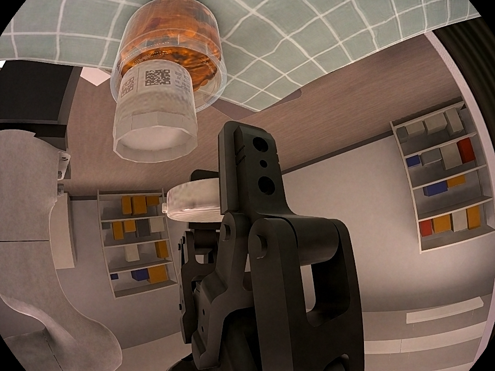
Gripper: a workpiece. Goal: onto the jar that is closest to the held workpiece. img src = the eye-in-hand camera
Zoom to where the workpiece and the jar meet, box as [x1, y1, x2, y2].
[50, 60, 330, 340]
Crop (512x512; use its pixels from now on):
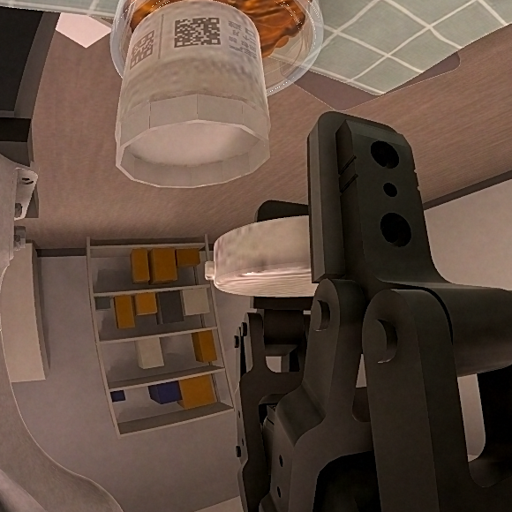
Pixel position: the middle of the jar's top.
(193,160)
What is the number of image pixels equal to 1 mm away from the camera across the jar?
1.4
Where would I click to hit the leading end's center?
(313,246)
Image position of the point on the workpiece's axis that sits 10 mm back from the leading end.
(315,282)
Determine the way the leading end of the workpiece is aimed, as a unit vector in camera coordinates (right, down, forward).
[-0.09, -0.96, 0.28]
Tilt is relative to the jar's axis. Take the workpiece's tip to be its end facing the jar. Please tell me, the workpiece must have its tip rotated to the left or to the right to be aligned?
To the left.
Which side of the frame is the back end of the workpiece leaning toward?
Left
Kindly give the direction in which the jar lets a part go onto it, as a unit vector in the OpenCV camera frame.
[-0.19, -0.97, 0.17]
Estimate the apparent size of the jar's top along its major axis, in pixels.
154 px
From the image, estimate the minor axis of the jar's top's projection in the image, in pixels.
67 px
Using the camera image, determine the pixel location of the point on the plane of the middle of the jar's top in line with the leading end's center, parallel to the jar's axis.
(297,142)
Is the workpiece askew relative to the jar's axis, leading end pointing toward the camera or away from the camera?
away
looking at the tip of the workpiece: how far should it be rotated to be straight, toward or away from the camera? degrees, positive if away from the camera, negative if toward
-4°
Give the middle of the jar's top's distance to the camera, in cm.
11.4 cm
